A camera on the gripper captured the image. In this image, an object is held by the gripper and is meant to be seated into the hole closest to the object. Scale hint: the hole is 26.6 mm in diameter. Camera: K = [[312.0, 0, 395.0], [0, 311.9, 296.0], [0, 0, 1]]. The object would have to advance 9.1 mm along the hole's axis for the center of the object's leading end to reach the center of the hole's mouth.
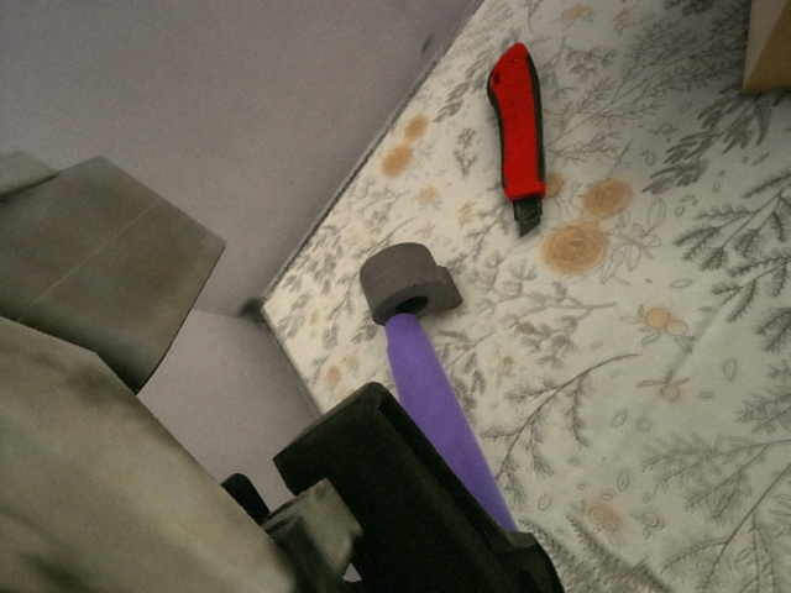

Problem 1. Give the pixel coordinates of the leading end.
(400, 325)
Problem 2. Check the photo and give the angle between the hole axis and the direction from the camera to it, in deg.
65 deg
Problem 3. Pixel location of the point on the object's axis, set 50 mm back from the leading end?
(421, 383)
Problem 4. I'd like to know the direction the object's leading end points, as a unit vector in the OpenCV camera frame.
[-0.24, -0.62, 0.75]
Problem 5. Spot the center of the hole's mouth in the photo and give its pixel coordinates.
(411, 306)
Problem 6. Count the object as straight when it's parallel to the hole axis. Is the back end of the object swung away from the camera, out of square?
No
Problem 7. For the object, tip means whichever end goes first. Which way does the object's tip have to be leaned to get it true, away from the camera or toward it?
Toward
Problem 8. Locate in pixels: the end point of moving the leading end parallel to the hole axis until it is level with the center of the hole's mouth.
(396, 314)
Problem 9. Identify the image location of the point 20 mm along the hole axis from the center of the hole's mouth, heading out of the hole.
(421, 330)
